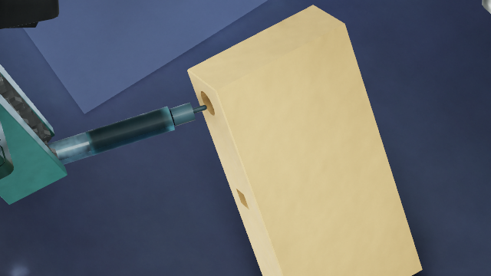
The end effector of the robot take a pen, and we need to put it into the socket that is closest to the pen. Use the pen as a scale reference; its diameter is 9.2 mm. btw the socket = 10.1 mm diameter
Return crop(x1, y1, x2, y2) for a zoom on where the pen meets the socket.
crop(100, 70, 220, 190)
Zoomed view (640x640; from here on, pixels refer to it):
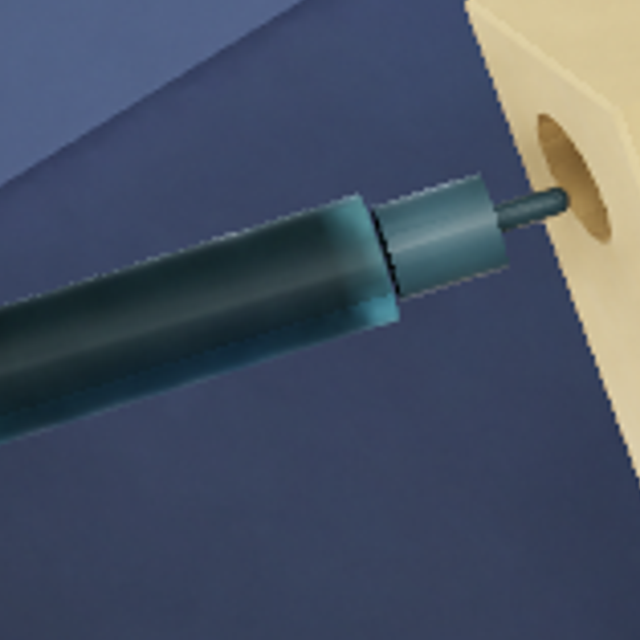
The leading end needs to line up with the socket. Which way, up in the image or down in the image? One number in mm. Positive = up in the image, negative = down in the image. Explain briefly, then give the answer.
Leading end at [569, 196], socket at [573, 178]
Gap along the axis ≈ 0.4 mm
Pushed straight in, it lands at [574, 193]
Its miss has a component of 14.0 px down in the image
Scale that way ≈ 14.46 px/mm
Offset = 14.0 / 14.46 = 1.0 mm
Answer: +1.0
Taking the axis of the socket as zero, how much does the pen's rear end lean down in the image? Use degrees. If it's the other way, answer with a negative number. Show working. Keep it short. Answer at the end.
Leading end at [569, 196]
30 mm back along its center line: [156, 326]
If it were straight, that would be at [193, 393]
The difference has a component of 76.7 px up in the image
At about 14.56 px/mm, that's 76.7 / 14.56 = 5.3 mm
Its rear end leans asin(5.3 / 30) = 10° that way, so its leading end points down in the image
Answer: -10
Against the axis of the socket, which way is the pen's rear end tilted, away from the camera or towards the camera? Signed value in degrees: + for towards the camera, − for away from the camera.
-9
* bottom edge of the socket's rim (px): [608, 244]
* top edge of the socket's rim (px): [539, 113]
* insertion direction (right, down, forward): [0.85, -0.45, 0.26]
